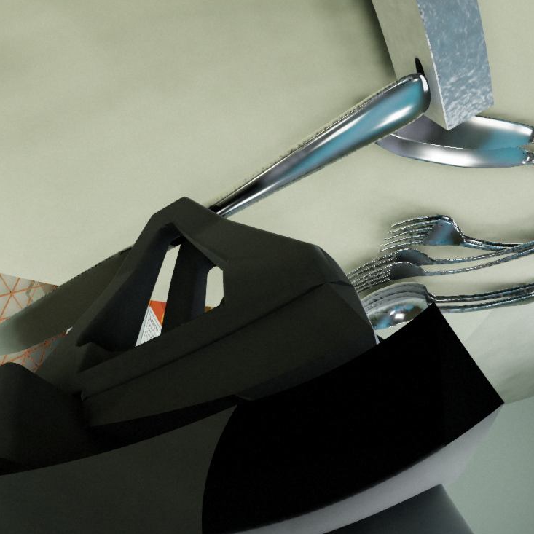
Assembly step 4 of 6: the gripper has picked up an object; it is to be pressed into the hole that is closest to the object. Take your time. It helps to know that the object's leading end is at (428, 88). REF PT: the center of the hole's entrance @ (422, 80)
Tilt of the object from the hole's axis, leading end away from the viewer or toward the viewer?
Away
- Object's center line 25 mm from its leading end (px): (375, 118)
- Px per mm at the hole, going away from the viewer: 1.1
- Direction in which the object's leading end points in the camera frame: [0.86, -0.50, 0.09]
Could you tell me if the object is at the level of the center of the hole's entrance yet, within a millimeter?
Yes
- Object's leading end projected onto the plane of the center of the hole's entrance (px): (428, 88)
